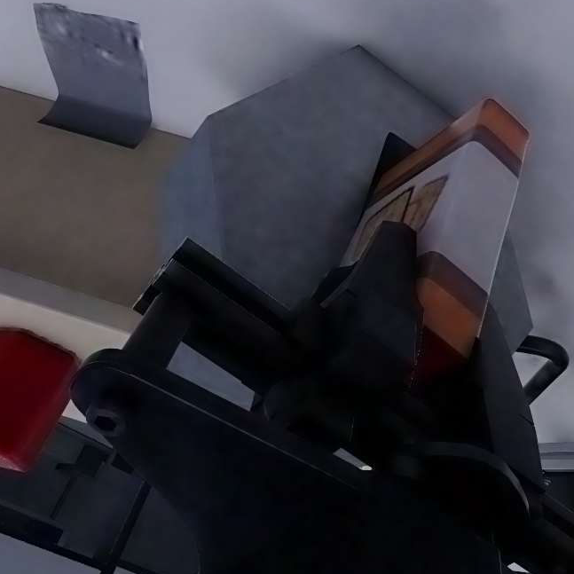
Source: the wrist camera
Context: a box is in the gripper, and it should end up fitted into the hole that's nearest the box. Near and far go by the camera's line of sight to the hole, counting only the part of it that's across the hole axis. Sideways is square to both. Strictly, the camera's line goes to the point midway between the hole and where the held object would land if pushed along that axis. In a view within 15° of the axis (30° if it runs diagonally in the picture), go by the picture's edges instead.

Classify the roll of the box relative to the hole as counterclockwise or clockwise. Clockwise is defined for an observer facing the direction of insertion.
clockwise

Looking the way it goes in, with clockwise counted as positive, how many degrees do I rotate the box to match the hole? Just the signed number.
-6

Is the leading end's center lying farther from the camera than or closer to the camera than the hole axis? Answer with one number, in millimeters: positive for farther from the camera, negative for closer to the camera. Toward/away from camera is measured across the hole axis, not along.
-19

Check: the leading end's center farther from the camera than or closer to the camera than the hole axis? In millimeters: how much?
closer, 19 mm

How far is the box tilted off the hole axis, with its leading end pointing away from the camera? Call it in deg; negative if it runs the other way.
0

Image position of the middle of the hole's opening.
(389, 232)

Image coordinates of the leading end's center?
(362, 276)

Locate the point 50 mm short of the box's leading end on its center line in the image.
(484, 208)

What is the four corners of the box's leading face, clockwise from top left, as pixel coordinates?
(380, 175), (418, 206), (338, 407), (286, 371)

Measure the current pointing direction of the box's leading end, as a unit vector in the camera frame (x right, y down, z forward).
[-0.55, 0.41, 0.73]

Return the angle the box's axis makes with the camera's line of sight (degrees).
40°

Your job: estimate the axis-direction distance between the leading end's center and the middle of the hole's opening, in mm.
1 mm

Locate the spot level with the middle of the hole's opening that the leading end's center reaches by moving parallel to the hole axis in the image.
(361, 277)
